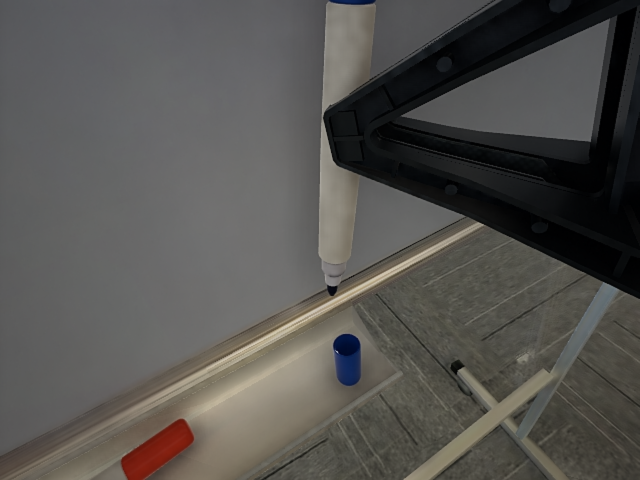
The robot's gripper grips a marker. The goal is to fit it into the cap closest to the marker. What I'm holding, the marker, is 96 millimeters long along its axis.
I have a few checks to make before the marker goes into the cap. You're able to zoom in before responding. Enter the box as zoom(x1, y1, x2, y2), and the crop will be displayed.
zoom(240, 190, 440, 390)
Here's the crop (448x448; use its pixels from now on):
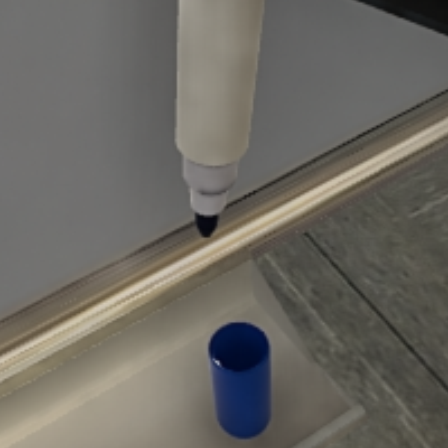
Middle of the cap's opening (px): (238, 346)
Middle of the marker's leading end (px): (205, 235)
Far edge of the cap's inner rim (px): (236, 324)
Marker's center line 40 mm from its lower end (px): (219, 31)
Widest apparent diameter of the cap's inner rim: 52 px
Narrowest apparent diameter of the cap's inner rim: 45 px
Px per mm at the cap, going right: 5.9
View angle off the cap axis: 33°
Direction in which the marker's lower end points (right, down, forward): [-0.03, 0.78, 0.63]
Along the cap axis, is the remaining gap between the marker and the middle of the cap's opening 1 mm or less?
No
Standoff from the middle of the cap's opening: 18.8 mm
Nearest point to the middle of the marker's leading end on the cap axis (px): (235, 278)
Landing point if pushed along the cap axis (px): (211, 304)
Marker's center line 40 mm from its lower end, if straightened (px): (188, 38)
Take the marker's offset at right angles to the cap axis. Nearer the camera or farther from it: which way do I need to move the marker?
Nearer the camera.
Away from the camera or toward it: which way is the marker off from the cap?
away
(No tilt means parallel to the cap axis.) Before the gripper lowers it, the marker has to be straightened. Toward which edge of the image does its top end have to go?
Left
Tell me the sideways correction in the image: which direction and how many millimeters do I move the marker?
Right, 4.2 mm
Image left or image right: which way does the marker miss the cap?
Image left
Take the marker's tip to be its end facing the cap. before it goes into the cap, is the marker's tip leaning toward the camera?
yes
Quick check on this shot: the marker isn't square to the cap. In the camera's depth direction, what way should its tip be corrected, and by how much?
Away from the camera, 2°
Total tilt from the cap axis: 6°
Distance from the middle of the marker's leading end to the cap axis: 10.0 mm
